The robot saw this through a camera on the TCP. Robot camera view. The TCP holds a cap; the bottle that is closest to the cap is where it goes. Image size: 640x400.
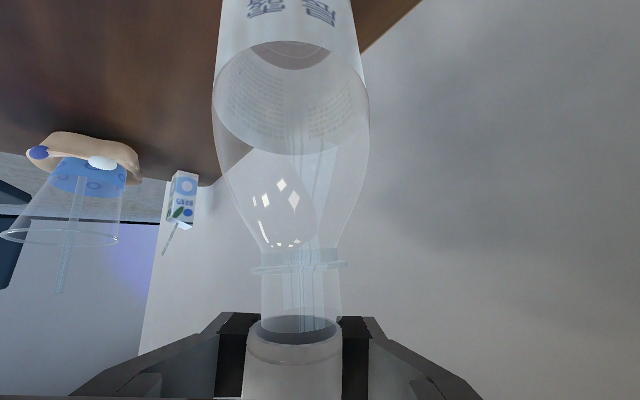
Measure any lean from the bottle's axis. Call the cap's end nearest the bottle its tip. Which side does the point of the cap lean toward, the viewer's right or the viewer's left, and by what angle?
The viewer's right, 6°
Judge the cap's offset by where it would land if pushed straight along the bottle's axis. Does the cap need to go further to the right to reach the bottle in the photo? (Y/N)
Y
